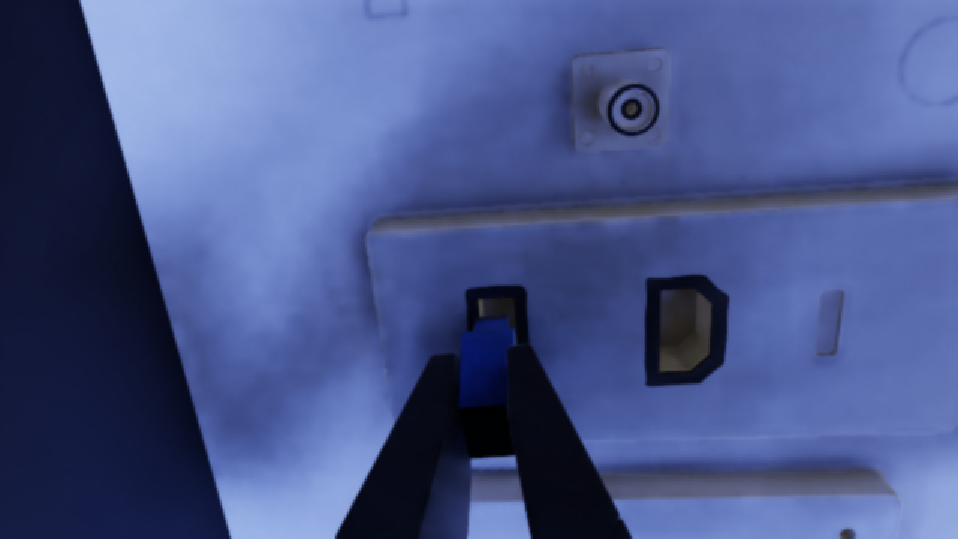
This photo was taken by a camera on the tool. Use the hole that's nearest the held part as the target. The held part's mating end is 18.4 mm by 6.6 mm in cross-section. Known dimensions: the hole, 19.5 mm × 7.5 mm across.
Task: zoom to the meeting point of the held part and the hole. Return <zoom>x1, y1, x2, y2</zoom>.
<zoom>360, 220, 620, 480</zoom>
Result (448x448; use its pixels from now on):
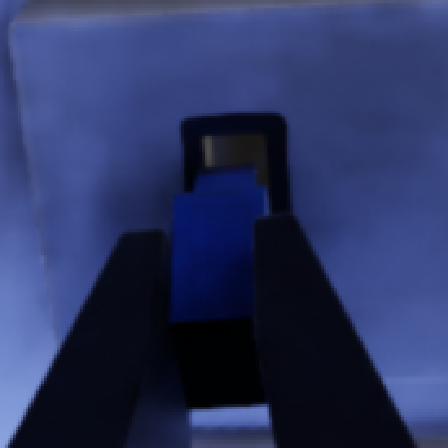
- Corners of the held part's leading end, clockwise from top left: (198, 167), (255, 161), (275, 303), (219, 307)
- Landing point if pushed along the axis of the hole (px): (238, 224)

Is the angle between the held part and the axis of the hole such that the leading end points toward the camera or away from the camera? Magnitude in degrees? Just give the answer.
Away, 1.0°
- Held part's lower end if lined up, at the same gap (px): (238, 222)

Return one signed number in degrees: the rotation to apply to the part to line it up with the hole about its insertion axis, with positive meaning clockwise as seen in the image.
3.4
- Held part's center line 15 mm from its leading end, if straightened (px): (230, 306)

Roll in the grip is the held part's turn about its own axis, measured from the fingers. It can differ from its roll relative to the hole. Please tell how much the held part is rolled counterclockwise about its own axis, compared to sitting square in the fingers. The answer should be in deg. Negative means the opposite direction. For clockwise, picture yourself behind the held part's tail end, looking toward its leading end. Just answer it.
-1.5
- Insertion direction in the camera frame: [0.07, -0.35, 0.93]
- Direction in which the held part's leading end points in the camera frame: [0.07, -0.33, 0.94]

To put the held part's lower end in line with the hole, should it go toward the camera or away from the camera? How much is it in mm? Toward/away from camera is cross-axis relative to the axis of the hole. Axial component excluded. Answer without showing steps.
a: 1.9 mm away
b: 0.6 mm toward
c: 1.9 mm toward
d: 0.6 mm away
c

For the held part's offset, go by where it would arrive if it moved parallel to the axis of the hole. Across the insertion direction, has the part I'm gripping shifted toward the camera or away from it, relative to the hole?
It has shifted away from the camera.
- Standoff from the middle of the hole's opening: 3.2 mm
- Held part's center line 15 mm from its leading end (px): (230, 304)

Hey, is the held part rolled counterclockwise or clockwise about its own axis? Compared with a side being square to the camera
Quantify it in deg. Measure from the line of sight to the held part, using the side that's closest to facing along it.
Counterclockwise, 12.4°
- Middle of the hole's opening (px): (239, 209)
